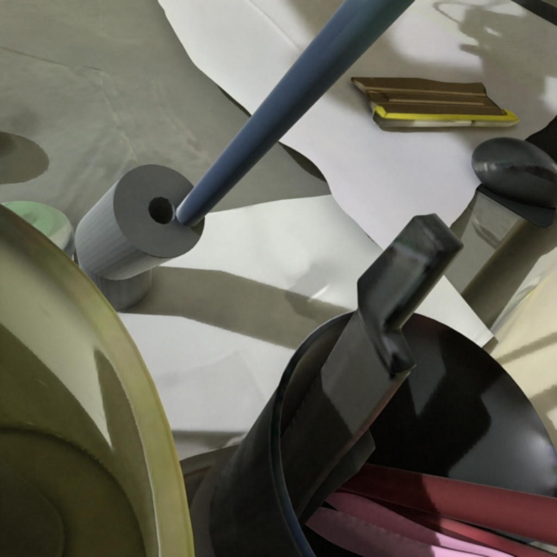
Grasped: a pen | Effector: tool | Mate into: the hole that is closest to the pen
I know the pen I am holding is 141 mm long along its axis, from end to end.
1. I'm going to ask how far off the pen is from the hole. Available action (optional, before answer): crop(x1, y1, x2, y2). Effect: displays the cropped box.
crop(130, 140, 270, 280)
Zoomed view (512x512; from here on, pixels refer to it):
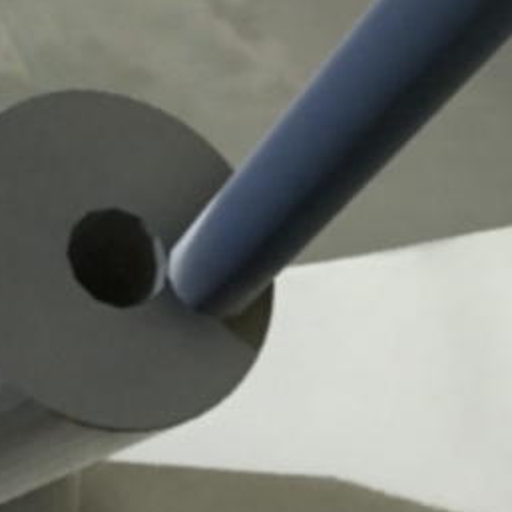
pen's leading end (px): [209, 279]
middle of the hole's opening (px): [117, 258]
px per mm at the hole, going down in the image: 10.2
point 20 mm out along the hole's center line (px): [210, 193]
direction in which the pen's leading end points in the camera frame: [-0.52, 0.27, 0.81]
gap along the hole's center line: 1.6 mm
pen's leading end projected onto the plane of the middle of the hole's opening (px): [202, 284]
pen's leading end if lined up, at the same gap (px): [124, 253]
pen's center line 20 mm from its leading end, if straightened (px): [310, 220]
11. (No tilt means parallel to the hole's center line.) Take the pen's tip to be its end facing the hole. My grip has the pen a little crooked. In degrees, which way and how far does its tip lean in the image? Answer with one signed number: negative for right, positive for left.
-5°
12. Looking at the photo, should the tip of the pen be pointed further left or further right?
It should be pointed further left.
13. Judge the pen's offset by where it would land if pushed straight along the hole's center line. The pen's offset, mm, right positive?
8.5 mm
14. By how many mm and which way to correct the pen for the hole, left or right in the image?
8.5 mm left
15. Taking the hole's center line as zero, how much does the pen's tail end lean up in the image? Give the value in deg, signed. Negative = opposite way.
7
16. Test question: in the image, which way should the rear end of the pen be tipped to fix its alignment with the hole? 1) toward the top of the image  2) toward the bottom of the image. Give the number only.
2
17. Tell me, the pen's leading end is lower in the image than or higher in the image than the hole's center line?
lower
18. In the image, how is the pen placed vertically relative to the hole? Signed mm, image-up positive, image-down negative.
-0.9 mm
